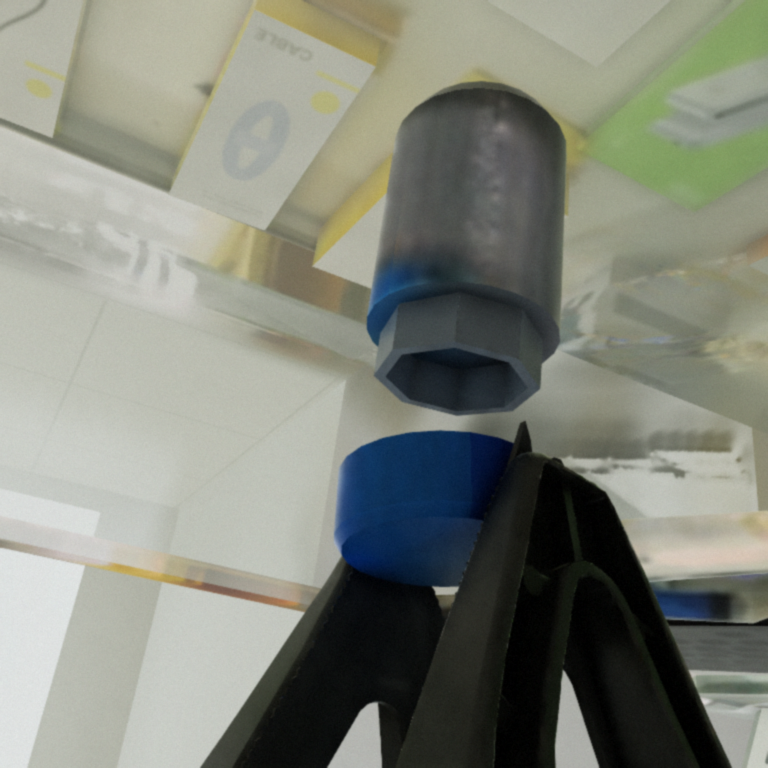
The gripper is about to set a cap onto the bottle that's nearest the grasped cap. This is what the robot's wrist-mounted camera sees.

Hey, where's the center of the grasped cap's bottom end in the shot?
[441, 479]
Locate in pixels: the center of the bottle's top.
[455, 382]
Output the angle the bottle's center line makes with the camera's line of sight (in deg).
64.0
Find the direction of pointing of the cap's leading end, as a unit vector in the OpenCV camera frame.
[0.04, -0.85, 0.52]
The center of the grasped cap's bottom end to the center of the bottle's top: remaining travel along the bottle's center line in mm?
11.2 mm
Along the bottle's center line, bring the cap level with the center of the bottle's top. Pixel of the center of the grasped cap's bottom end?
[449, 398]
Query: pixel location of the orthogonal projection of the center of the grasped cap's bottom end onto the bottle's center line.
[447, 466]
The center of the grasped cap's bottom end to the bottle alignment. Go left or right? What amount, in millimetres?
0.5 mm right
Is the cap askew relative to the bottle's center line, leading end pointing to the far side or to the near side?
Far side
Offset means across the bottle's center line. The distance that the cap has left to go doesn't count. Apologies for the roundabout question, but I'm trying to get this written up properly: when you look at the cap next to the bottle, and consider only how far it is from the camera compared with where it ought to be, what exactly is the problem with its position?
It's too far from the camera
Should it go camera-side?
Yes.
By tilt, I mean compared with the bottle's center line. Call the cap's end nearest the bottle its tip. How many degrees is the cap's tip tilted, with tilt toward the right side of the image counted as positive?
-5.2°
